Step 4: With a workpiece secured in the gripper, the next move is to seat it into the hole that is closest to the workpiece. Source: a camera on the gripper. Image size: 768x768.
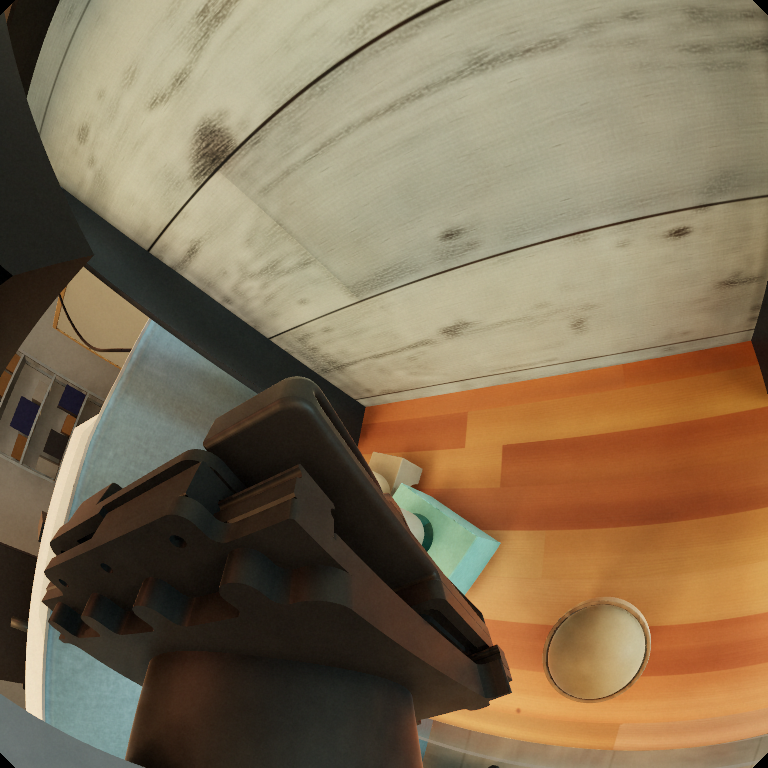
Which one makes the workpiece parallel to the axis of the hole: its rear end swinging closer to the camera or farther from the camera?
farther

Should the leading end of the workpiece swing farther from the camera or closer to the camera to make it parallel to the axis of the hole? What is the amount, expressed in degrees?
15° closer

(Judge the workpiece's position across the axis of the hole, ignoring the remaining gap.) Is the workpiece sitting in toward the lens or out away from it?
out

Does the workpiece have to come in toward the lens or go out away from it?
in

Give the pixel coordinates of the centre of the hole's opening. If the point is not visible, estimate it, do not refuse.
(411, 536)

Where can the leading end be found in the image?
(400, 534)

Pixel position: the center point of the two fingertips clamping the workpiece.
(360, 513)

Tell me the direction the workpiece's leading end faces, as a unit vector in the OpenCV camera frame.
[0.35, 0.46, 0.82]

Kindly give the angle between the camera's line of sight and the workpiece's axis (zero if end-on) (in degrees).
19

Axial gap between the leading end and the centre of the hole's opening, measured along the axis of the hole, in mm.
8.0 mm

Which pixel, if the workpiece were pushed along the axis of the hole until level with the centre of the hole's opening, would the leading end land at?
(407, 536)
